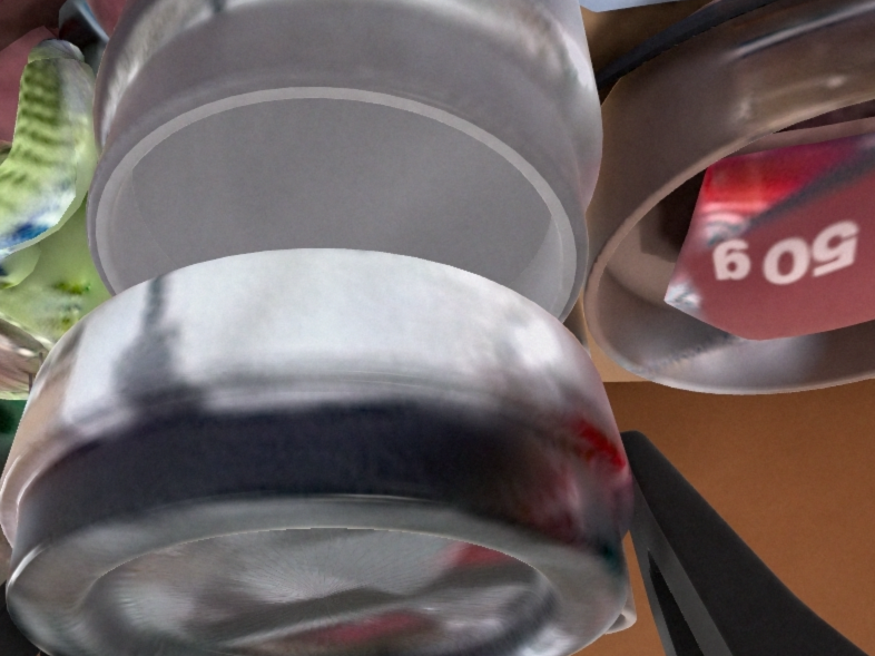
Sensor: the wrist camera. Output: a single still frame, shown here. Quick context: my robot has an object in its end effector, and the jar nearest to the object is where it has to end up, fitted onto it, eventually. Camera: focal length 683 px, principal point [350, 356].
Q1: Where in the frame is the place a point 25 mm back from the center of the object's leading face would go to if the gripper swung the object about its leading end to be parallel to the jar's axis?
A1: [306, 618]

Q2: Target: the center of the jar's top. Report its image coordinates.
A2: [334, 289]

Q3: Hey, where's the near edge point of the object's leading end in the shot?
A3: [340, 243]

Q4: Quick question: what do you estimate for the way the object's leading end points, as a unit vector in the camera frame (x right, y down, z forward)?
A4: [-0.03, -0.77, 0.64]

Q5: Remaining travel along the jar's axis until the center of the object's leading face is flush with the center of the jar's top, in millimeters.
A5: 25.8 mm

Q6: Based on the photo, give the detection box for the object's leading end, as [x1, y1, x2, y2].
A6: [33, 243, 603, 561]

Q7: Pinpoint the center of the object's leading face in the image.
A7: [322, 451]

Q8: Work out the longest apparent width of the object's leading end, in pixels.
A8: 570 px

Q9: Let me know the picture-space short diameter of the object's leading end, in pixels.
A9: 317 px

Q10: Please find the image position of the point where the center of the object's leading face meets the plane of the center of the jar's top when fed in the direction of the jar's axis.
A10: [335, 317]

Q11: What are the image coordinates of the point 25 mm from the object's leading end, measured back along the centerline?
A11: [322, 612]

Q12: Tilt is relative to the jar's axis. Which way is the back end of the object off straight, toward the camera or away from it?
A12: Toward the camera, by 7°.

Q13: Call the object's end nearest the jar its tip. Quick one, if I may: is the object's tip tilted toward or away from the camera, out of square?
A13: Away

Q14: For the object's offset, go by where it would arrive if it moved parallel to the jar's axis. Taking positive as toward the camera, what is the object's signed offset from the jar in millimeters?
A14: -8.0 mm

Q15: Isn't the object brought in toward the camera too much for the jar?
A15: No

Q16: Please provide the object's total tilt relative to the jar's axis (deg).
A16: 8 degrees
